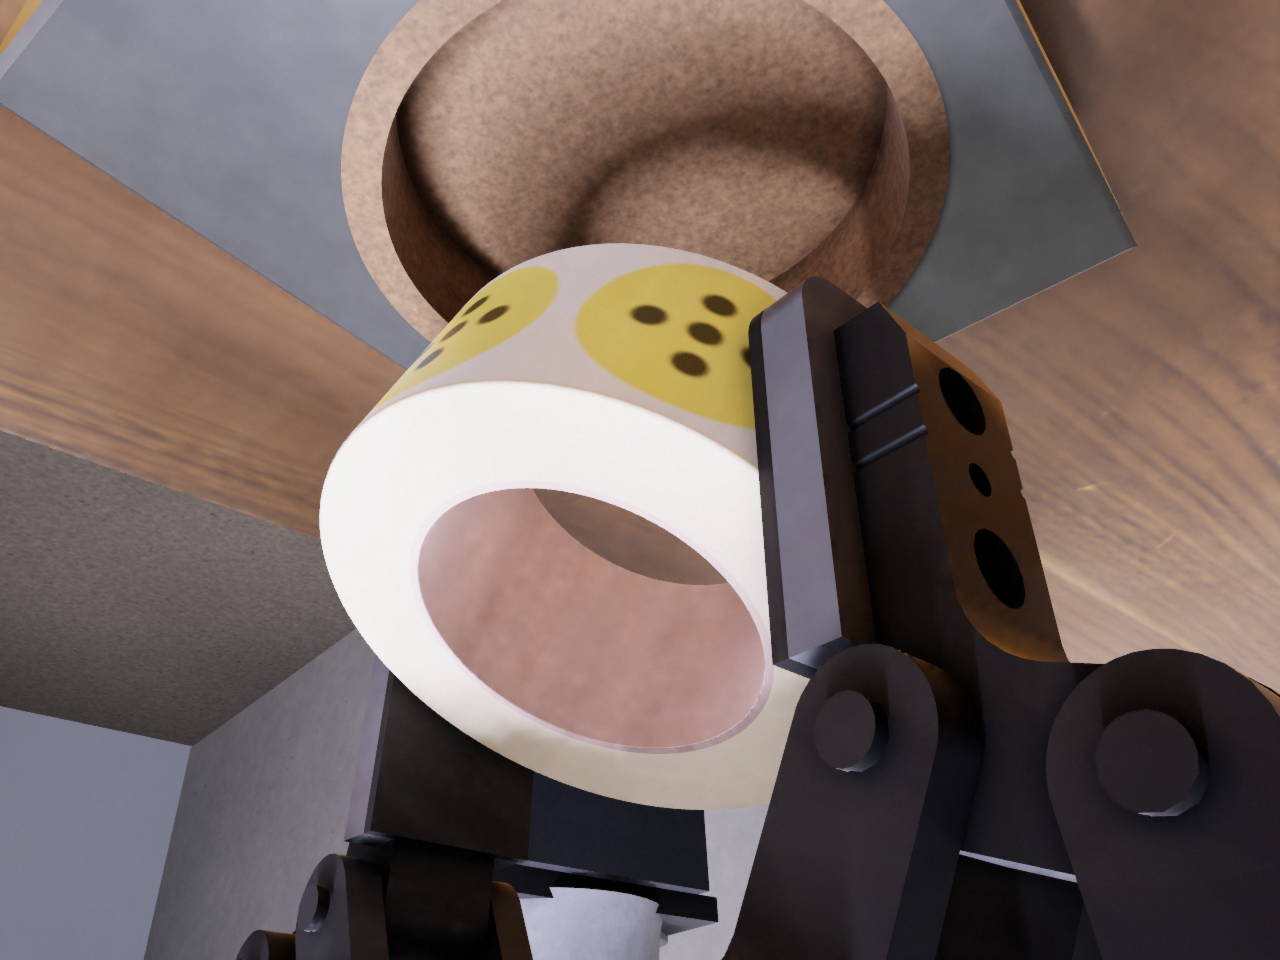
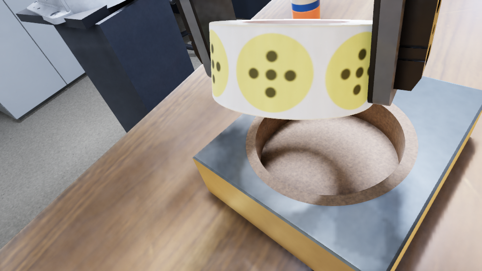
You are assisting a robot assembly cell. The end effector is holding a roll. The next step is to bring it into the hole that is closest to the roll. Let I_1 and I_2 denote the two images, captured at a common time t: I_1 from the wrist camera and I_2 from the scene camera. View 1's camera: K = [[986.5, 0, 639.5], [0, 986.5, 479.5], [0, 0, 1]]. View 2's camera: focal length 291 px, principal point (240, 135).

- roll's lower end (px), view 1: (660, 472)
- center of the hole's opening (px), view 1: (646, 221)
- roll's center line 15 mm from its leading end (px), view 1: (622, 552)
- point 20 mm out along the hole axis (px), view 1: (652, 333)
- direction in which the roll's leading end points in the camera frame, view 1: [0.31, -0.62, 0.72]
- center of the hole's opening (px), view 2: (325, 134)
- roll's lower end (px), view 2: (289, 93)
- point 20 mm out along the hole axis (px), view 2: (325, 102)
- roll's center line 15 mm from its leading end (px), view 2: (292, 56)
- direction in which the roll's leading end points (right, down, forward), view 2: [0.01, 0.92, 0.39]
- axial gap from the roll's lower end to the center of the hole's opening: 30.0 mm
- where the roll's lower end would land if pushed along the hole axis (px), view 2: (295, 143)
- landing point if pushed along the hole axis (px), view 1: (651, 303)
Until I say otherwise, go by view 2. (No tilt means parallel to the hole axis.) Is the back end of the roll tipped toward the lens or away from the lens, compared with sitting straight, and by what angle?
Away from the lens, 23°
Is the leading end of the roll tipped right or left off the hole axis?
left
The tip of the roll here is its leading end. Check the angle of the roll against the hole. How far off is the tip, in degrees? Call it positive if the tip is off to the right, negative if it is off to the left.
-8°
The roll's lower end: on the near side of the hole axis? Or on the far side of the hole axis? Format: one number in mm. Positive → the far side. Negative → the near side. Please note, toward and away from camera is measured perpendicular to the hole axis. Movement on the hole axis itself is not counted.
-4.6
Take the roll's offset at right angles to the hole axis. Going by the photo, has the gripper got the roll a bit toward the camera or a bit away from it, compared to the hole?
A bit toward the camera, 4.6 mm.
